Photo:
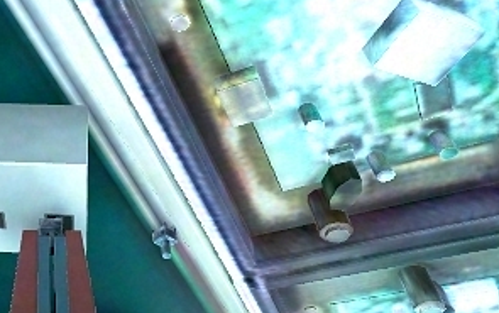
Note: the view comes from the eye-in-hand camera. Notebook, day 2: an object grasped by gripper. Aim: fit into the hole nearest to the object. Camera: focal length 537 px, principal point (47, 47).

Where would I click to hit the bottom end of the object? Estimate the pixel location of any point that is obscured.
(52, 222)

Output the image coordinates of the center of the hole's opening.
(59, 223)

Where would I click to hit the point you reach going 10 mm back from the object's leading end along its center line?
(51, 249)

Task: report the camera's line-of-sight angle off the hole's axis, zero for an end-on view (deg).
53.6°

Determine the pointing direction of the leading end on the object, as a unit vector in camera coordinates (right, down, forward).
[0.02, -0.42, 0.91]

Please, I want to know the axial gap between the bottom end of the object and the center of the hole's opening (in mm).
1.9 mm

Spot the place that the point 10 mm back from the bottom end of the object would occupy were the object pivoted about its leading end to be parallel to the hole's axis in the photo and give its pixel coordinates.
(49, 253)

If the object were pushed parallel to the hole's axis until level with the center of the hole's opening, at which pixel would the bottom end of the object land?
(52, 217)

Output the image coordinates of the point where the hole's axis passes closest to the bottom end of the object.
(59, 228)

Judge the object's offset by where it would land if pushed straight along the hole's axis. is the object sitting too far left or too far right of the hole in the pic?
too far left

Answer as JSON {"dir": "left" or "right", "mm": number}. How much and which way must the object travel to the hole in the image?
{"dir": "right", "mm": 2.1}

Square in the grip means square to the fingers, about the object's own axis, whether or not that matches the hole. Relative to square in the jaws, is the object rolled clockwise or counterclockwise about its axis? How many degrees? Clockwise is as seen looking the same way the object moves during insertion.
Unclear from this view: somewhere between 6.0° clockwise and 23.0° counterclockwise. I'd look again from closer, or from another side.

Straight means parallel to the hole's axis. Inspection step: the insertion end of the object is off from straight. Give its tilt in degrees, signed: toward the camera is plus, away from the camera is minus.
-10.6°

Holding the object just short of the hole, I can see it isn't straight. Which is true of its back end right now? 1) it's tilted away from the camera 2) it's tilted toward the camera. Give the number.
2

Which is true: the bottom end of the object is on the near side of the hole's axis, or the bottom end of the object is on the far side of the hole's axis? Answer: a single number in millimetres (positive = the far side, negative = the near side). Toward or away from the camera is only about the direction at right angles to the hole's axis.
-2.4

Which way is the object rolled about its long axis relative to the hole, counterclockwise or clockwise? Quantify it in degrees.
Hard to tell from this view: probably between 15.0° clockwise and 14.0° counterclockwise. I'd look again from closer, or from another side.

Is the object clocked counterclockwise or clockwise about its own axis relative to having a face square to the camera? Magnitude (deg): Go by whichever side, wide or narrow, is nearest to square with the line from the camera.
Unclear from this view: somewhere between 6.0° clockwise and 23.0° counterclockwise. I'd look again from closer, or from another side.
